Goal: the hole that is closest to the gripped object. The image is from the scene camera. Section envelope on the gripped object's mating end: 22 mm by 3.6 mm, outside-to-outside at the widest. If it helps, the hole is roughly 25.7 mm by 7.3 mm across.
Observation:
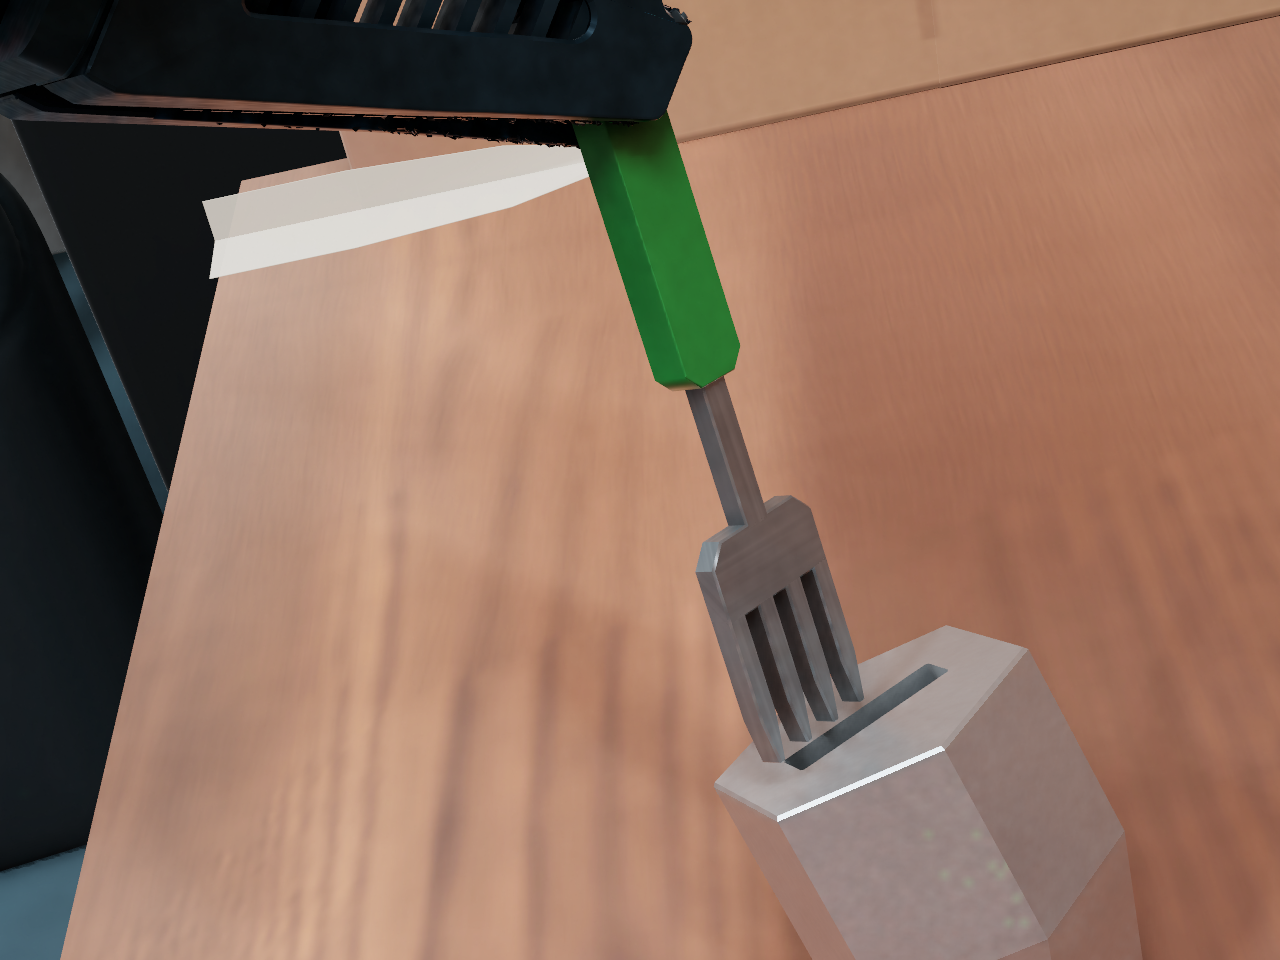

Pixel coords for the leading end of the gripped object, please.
(814,730)
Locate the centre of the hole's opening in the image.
(865,715)
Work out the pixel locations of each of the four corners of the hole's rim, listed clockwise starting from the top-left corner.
(782,761), (927,662), (949,670), (802,771)
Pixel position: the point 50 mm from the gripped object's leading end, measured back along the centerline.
(707,394)
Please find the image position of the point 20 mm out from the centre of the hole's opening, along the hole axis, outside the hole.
(799,595)
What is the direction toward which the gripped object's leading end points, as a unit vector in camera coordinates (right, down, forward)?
[0.30, 0.92, 0.24]
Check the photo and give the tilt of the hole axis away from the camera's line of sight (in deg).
69.8°
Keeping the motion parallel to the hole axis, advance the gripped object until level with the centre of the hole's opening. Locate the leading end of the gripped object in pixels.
(824,747)
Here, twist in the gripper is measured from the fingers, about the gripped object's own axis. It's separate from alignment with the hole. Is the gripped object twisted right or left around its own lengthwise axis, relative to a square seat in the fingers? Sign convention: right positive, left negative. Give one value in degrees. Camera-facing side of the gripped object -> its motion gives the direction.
20.3
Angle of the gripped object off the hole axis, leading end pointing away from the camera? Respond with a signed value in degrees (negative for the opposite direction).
1.2
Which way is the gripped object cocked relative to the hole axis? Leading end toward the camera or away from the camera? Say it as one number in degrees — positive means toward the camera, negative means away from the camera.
-1.2
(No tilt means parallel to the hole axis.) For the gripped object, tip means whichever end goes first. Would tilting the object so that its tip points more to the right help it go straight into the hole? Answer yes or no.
yes
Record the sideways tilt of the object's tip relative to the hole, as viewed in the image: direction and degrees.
Left, 10.8°
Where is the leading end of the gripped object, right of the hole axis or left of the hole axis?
Left
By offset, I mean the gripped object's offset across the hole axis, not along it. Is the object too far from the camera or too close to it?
Too close to the camera, by 3.1 mm.
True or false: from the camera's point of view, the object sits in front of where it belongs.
True
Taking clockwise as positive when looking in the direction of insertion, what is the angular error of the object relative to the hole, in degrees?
-26.9°
